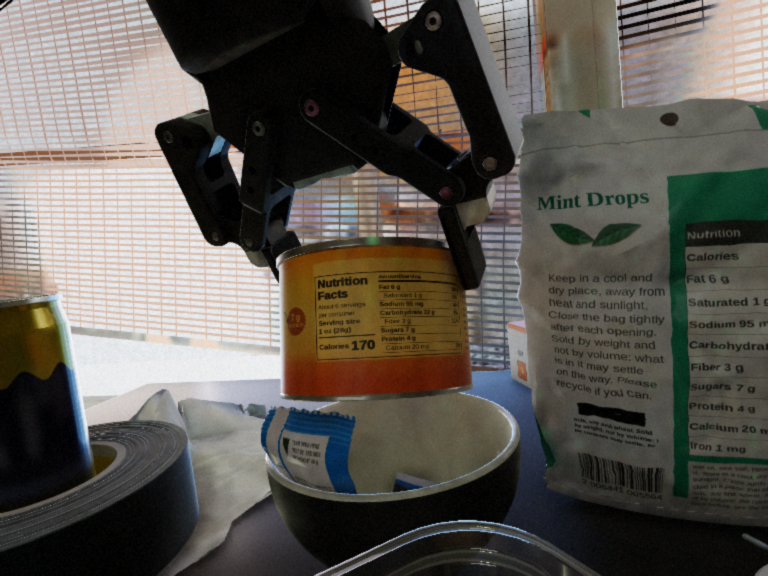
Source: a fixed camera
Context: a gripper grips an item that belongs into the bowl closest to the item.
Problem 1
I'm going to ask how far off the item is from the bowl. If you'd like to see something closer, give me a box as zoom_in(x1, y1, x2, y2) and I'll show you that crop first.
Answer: zoom_in(100, 116, 560, 576)
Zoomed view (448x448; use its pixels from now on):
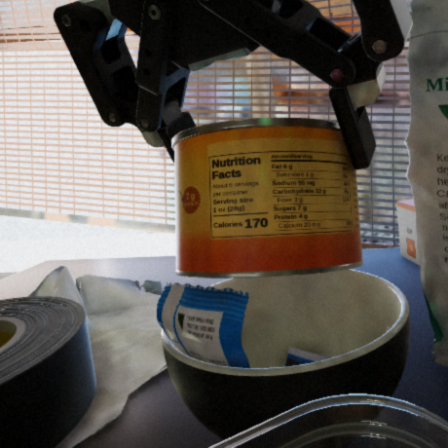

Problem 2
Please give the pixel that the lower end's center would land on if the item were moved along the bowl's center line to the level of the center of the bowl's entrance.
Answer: (275, 314)

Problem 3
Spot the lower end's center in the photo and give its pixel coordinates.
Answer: (270, 268)

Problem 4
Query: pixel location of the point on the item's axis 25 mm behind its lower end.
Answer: (267, 213)

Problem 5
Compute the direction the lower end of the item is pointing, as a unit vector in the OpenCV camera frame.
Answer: [0.05, 0.99, -0.14]

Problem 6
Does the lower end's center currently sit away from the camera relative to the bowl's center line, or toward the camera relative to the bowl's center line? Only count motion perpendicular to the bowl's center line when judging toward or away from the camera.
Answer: toward

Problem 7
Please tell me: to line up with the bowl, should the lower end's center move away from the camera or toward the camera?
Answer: away

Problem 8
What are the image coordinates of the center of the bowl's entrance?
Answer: (283, 305)

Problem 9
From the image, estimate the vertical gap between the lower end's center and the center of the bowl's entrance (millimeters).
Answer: 22.3

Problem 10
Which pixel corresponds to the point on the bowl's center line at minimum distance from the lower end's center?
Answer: (278, 260)

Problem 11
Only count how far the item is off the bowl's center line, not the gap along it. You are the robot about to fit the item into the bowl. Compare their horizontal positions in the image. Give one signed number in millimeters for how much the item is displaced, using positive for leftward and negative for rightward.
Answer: +4.3 mm

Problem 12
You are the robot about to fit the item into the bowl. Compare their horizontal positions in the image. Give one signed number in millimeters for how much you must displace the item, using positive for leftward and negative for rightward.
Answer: -4.3 mm

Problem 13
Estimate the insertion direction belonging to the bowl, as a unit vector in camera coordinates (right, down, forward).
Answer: [0.11, 0.99, 0.09]

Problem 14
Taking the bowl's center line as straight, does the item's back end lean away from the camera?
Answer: yes

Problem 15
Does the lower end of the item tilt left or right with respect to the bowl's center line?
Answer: left

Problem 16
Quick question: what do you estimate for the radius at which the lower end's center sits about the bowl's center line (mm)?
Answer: 10.7
